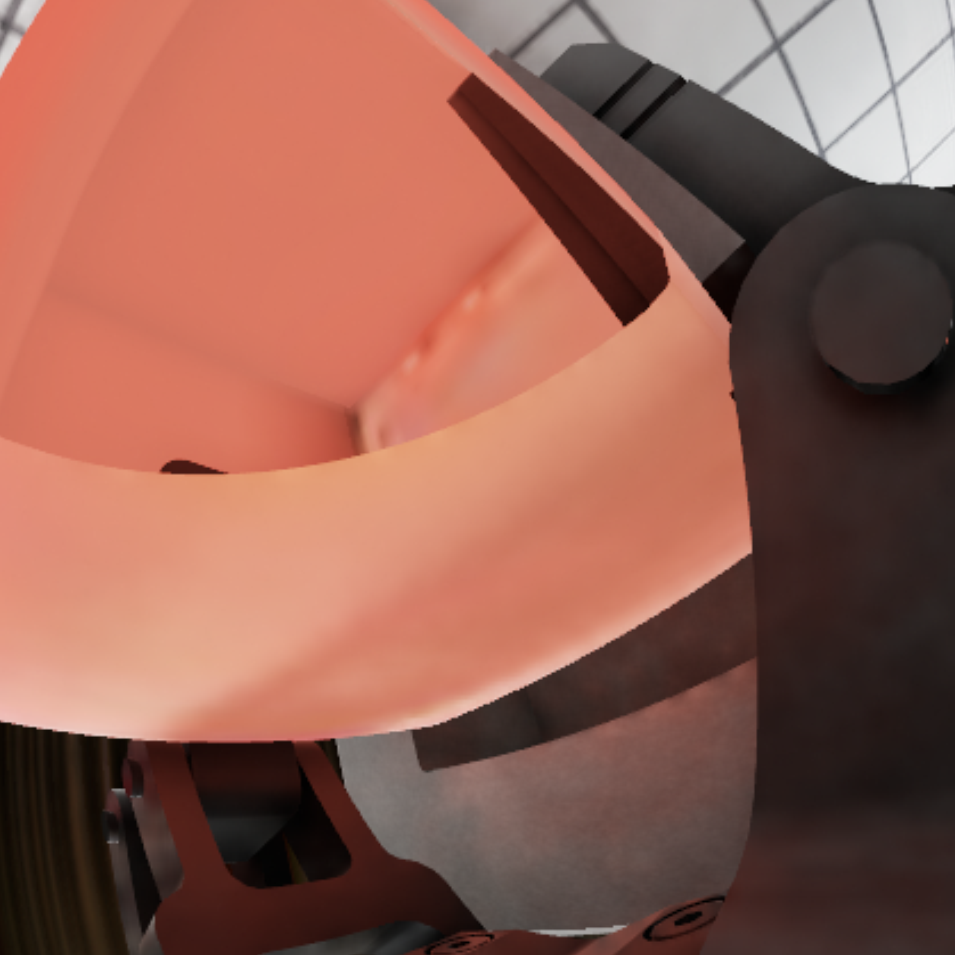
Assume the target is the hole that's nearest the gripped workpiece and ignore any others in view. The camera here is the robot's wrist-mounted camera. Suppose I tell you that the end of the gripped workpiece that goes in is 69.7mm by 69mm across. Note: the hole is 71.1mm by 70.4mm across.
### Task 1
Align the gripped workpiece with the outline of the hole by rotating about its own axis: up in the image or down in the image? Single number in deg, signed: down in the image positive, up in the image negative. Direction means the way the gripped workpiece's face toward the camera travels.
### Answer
4
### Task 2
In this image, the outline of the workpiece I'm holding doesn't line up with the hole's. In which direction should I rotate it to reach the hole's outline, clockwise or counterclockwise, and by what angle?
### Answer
Clockwise, 4°.
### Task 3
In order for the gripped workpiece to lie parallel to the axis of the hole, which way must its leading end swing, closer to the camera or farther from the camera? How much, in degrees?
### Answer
2° closer
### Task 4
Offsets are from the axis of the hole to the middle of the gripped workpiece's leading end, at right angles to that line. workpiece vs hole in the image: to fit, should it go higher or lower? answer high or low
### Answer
low
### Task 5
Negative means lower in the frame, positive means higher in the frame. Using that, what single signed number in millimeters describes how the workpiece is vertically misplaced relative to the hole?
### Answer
+9.4 mm
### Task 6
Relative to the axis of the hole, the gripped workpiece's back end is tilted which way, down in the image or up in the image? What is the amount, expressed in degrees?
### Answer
1° down
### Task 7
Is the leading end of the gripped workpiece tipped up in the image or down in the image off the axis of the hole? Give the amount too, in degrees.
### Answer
1° up
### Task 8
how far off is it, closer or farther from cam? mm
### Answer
farther, 3.2 mm
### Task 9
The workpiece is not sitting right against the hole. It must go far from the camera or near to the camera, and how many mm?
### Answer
Near to the camera, by 3.2 mm.
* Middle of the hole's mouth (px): (520,506)
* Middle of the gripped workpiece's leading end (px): (516,441)
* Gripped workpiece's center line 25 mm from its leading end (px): (393,395)
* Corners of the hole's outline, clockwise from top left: (357,442), (608,219), (853,603), (421,773)
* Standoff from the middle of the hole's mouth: 2.1 mm
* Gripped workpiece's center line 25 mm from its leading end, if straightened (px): (391,391)
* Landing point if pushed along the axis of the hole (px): (525,445)
